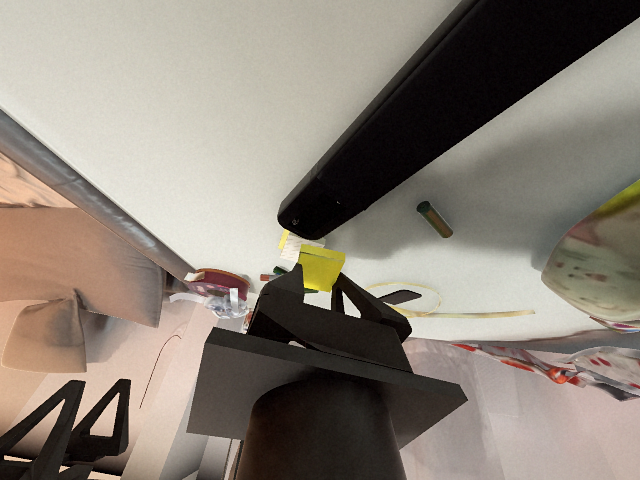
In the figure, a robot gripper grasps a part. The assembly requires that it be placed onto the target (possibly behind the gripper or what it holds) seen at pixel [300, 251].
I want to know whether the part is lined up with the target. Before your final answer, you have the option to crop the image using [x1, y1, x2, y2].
[220, 160, 380, 320]
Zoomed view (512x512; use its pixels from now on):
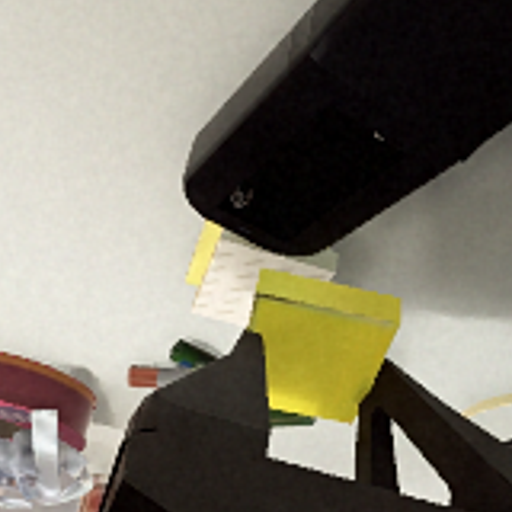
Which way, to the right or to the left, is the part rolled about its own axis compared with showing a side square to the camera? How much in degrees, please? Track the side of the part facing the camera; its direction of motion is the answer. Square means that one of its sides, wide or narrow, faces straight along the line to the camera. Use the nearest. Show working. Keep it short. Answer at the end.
Across its leading end, its midline runs from (248, 326) to (375, 353)
Square to the camera, that would run from (247, 331) to (377, 348)
So it's rolled about 7° to the right
Answer: 7° right
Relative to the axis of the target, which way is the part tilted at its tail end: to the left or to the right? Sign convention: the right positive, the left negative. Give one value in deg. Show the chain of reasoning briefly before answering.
Leading end at (312, 340)
10 mm back along its center line: (308, 370)
If it were straight, that would be at (308, 374)
The difference has a component of 0.7 px to the left
At about 3.81 px/mm, that's 0.7 / 3.81 = 0.2 mm
Its tail end leans asin(0.2 / 10) = 1° that way, so its leading end points to the right
Answer: -1
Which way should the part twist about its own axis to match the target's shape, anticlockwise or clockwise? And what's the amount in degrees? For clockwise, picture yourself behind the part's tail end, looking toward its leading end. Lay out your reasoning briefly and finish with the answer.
Across its leading end, its midline runs from (248, 326) to (375, 353)
Matched to the target, that would run from (250, 320) to (372, 359)
So it's rolled about 9° anticlockwise
Answer: 9° clockwise
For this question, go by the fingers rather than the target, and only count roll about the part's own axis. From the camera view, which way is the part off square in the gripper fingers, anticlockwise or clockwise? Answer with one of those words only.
anticlockwise
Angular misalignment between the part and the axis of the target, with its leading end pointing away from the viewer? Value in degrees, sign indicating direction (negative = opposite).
11
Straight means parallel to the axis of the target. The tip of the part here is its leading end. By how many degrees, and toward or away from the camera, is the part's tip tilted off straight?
11 degrees, away from the camera.
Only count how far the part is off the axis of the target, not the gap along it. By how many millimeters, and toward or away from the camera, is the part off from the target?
26.2 mm toward the camera.
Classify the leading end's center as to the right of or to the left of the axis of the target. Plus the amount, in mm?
18.2 mm right
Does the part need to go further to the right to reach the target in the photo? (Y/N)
N
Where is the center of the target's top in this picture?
(257, 294)
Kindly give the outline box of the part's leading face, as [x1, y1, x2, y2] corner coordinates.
[237, 266, 401, 399]
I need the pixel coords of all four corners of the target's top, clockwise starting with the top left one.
(220, 239), (335, 271), (286, 338), (191, 313)
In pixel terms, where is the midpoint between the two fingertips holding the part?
(311, 360)
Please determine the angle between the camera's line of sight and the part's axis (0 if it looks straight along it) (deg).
52
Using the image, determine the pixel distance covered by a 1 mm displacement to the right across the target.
3.1
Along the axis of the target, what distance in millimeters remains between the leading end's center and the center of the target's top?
26.7 mm
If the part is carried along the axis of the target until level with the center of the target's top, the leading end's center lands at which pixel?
(322, 259)
